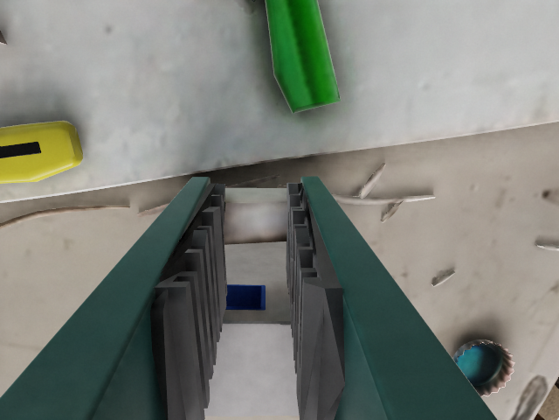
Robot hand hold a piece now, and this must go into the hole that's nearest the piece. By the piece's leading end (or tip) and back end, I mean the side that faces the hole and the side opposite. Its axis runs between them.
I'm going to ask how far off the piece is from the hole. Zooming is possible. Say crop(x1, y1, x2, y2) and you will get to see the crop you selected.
crop(110, 160, 340, 390)
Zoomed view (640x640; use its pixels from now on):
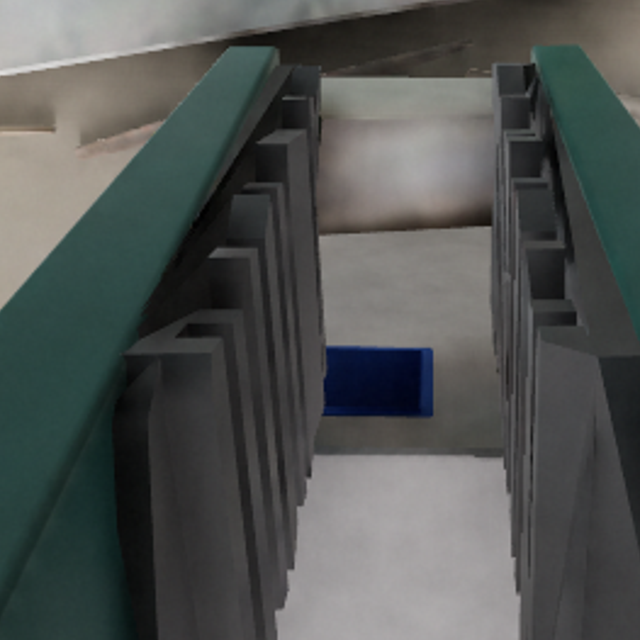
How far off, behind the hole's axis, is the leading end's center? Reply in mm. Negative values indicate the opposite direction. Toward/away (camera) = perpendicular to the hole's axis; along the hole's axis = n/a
-1.1
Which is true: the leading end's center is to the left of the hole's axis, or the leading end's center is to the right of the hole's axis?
right
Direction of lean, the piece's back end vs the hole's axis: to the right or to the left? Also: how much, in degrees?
1.1° left
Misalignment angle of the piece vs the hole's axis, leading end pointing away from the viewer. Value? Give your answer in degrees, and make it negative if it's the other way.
+8.1
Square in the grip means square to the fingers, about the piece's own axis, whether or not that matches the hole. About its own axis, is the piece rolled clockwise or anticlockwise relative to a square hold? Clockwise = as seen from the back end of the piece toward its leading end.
anticlockwise
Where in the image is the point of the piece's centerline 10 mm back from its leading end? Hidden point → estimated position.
(412,96)
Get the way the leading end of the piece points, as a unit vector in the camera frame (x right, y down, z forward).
[-0.03, 0.93, 0.36]
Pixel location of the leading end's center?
(411,204)
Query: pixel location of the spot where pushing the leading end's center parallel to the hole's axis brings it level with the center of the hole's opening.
(407,382)
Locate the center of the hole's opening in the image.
(314,378)
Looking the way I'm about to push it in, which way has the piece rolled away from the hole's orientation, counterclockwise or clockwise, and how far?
Counterclockwise, 8.4°.
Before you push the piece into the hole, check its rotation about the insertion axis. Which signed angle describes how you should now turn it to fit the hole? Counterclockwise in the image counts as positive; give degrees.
-8.4°
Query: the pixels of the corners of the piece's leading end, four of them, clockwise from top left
(305,184), (499,175), (526,226), (308,238)
